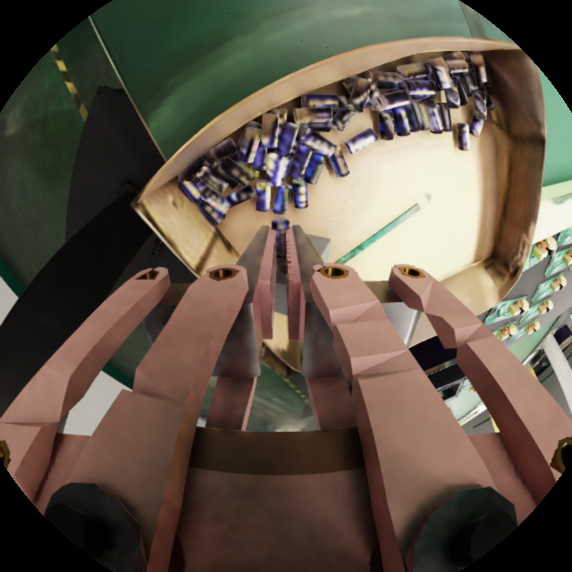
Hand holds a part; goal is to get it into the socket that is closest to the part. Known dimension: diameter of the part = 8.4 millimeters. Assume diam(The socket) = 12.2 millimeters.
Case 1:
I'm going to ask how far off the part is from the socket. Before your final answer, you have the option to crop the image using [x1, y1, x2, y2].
[230, 190, 330, 290]
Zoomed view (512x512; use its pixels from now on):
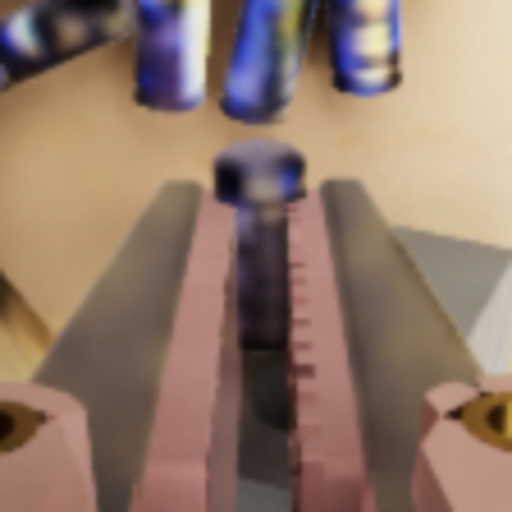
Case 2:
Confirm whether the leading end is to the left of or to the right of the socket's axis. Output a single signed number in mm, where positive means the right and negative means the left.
-4
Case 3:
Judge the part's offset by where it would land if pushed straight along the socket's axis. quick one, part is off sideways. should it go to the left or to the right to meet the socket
to the right
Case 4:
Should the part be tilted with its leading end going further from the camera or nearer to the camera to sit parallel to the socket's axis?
further
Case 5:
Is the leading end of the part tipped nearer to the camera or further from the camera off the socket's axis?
nearer
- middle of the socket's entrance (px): (309, 394)
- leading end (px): (265, 337)
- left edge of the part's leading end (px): (220, 338)
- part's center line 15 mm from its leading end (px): (259, 186)
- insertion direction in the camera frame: [0.04, 0.73, 0.68]
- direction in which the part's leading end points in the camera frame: [0.02, 0.83, 0.56]
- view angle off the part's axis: 64°
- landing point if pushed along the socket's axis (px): (269, 396)
